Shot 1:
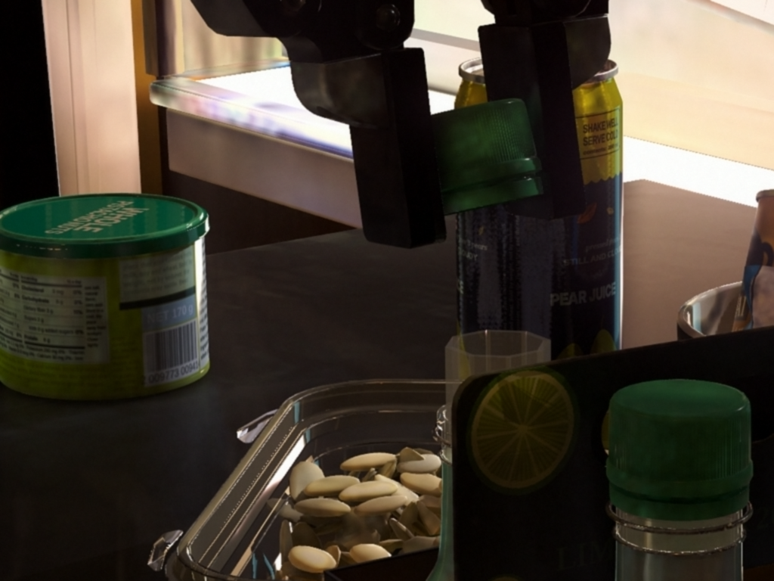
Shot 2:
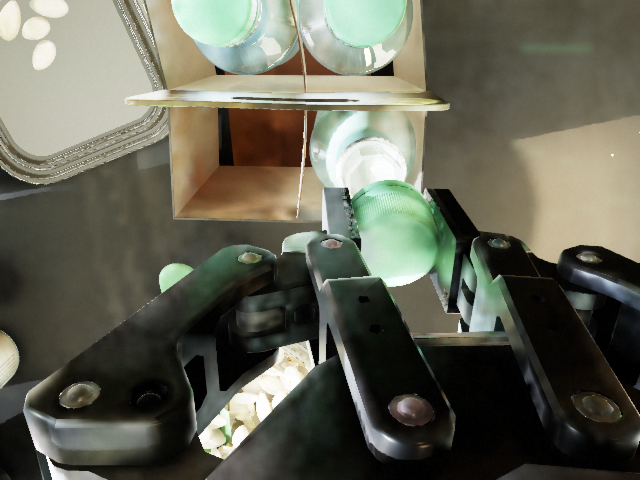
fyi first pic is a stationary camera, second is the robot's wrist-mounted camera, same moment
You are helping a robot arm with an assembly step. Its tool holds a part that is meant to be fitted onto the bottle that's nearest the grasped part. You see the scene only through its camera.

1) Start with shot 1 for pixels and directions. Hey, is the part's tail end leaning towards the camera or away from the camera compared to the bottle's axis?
Away
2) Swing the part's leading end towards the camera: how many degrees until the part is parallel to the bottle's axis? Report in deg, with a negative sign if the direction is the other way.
-14
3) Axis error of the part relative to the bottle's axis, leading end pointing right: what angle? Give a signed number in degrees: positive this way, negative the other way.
+11
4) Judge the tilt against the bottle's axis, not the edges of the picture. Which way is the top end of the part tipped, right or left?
It's tipped left.
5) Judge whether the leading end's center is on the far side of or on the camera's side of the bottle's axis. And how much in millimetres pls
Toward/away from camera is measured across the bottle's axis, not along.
2.4 mm to the far side
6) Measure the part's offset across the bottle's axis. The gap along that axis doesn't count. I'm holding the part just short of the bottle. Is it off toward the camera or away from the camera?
It's off away from the camera.
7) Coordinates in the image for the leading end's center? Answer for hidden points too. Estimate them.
(480, 207)
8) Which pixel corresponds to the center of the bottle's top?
(498, 343)
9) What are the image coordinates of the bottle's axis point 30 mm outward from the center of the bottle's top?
(496, 192)
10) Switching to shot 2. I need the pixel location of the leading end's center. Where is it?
(386, 215)
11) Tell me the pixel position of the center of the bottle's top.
(374, 183)
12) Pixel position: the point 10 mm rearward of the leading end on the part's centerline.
(390, 234)
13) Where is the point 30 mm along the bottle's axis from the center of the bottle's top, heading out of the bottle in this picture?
(382, 206)
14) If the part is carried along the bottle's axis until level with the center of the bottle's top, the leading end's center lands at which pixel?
(378, 193)
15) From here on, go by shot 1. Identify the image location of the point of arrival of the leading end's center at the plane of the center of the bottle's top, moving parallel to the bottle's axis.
(482, 340)
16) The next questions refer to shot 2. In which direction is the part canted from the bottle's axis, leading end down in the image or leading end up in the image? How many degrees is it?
17° up
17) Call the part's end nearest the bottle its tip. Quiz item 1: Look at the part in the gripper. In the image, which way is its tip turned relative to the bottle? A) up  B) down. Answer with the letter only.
A
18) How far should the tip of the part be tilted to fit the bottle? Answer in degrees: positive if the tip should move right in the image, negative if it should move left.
+3°
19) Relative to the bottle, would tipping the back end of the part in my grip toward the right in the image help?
No
